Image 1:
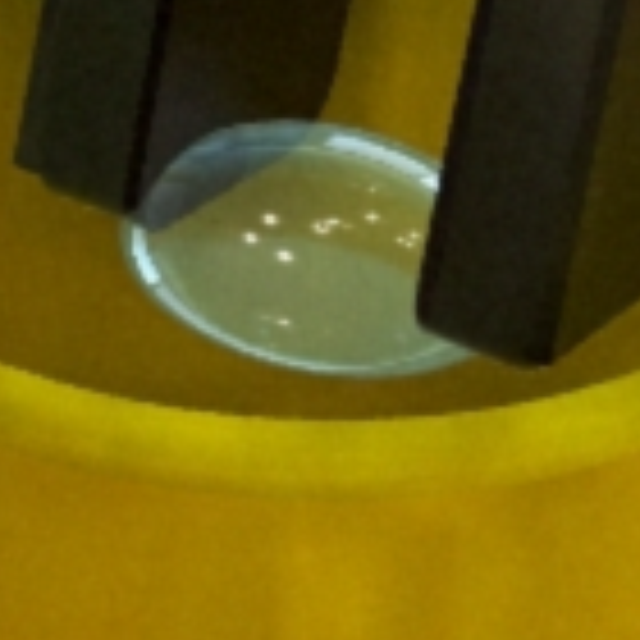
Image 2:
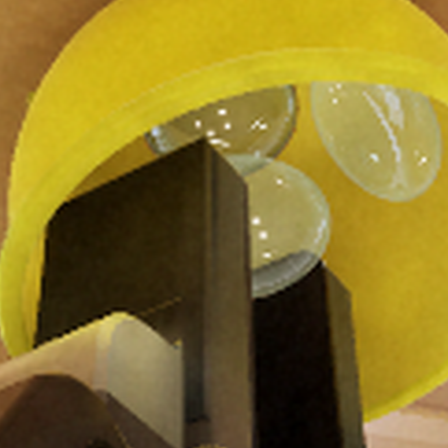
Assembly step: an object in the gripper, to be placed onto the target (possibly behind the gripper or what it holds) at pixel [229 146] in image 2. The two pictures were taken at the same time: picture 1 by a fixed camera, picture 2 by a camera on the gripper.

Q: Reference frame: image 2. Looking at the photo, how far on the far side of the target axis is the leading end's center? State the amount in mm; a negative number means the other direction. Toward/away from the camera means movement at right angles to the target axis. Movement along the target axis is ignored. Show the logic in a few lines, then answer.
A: Image 2: leading end at (238, 209), target at (229, 146)
Image 1: leading end at (312, 301), target at (293, 467)
Let g be the gap along the axis, d the offset away from image 2's camera, and s the offset to the right in image 2
s ≈ -0.8 mm
In image 2 it looks 7.0 mm out along the axis: 0.71 g + 0.7 d = 7.0
In image 1 it looks 0.5 mm across the axis (right is positive): -0.65 d - 0.76 s = 0.5
Solving: g = 9.7 mm, d = 0.2 mm
Final answer: 0.2
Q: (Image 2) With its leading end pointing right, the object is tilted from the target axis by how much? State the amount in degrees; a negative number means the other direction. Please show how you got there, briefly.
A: Leading end at (238, 209)
10 mm back along its center line: (242, 278)
If it were straight, that would be at (256, 277)
The difference has a component of 13.4 px left
At about 9.37 px/mm, that's 13.4 / 9.37 = 1.4 mm
Its rear end leans asin(1.4 / 10) = 8° that way, so its leading end points right
Final answer: 8
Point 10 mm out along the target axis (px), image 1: (302, 303)
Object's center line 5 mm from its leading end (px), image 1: (329, 215)
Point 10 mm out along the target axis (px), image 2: (245, 207)
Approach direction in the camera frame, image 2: [-0.19, -0.54, 0.82]
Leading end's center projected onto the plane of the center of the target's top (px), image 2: (223, 149)
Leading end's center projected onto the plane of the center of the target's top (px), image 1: (304, 461)
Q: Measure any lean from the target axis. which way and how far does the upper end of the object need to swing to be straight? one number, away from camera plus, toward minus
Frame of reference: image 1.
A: -5°
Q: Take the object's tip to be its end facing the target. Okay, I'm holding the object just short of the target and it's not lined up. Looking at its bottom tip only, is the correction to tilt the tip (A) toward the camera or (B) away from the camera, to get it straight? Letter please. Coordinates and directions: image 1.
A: B
